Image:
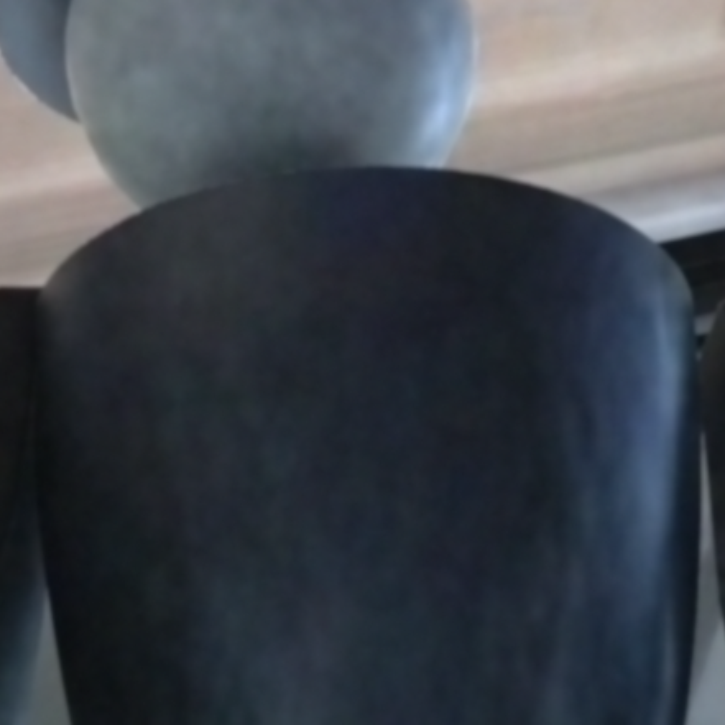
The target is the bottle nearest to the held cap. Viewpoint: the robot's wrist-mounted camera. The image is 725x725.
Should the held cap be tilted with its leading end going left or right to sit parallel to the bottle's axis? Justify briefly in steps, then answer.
Leading end at (360, 340)
20 mm back along its center line: (372, 653)
If it were straight, that would be at (448, 625)
The difference has a component of 81.7 px left
At about 16.84 px/mm, that's 81.7 / 16.84 = 4.9 mm
Its tail end leans asin(4.9 / 20) = 14° that way, so its leading end points right
=> Left
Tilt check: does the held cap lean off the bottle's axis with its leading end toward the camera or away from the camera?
Toward
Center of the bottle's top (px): (321, 203)
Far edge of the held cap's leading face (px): (406, 468)
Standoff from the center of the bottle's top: 11.7 mm
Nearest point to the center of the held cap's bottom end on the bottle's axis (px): (362, 335)
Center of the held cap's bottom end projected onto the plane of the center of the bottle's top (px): (319, 209)
